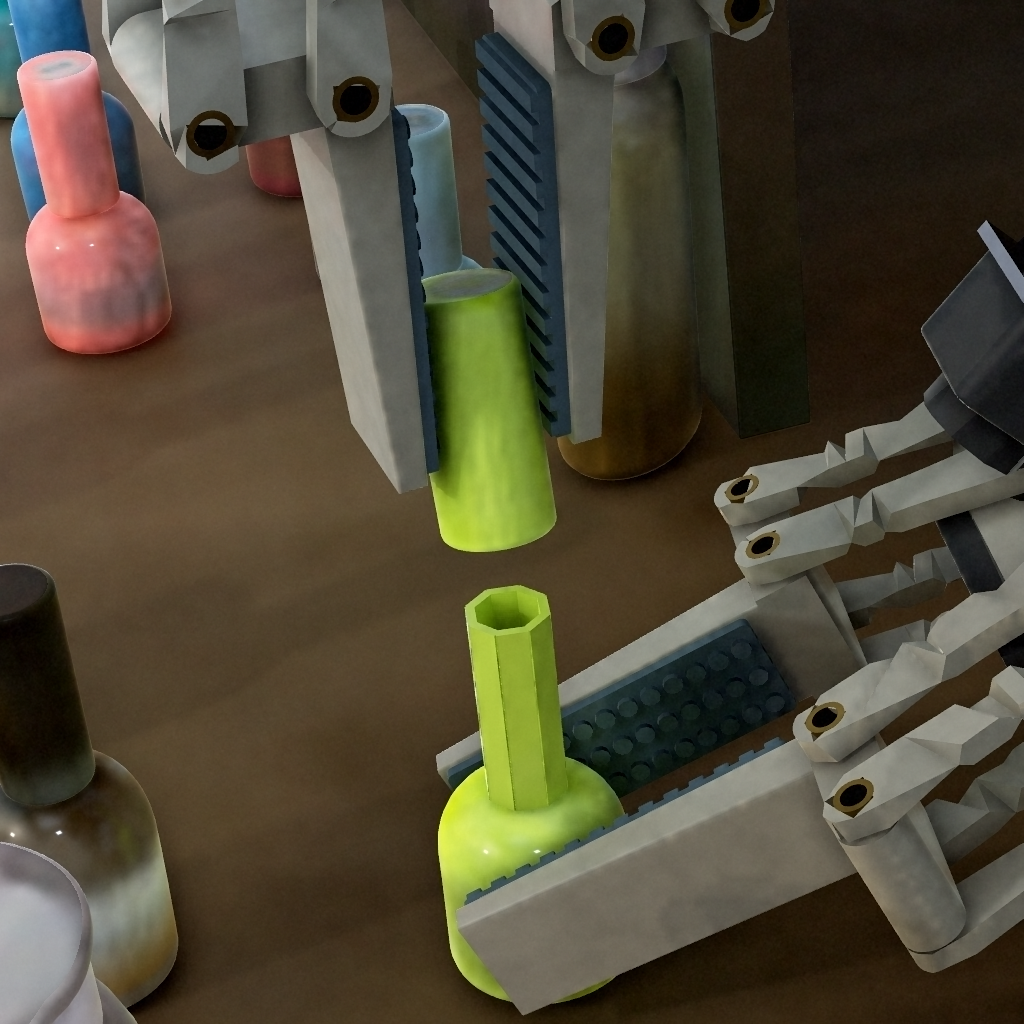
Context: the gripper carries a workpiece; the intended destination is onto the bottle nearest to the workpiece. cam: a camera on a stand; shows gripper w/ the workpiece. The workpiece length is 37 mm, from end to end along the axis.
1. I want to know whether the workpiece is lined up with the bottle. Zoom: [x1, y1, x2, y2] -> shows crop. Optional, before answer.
[170, 170, 770, 770]
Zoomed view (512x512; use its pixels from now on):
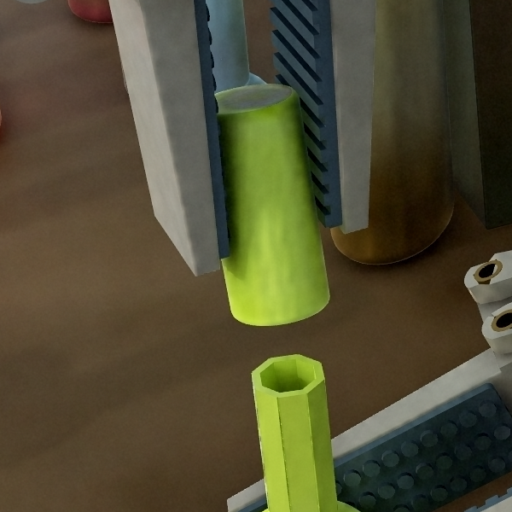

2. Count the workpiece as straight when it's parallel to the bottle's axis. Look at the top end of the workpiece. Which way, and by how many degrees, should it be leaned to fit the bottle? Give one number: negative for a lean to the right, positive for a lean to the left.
-3°

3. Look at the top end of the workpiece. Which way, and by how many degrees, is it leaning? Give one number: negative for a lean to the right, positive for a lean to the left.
+3°

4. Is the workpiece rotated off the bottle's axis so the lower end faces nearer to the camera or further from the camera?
Nearer

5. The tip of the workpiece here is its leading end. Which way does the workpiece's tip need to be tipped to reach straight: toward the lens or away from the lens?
Away from the lens, by 12°.

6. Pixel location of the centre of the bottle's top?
(288, 375)

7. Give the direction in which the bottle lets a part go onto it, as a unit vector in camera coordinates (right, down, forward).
[0.09, 0.83, 0.55]

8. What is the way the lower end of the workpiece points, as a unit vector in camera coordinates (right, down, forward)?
[0.16, 0.92, 0.36]

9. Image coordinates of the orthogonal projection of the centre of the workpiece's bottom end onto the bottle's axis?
(280, 309)

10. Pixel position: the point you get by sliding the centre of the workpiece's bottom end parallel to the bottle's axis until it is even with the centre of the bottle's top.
(288, 373)

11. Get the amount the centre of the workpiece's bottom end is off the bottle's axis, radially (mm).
1 mm
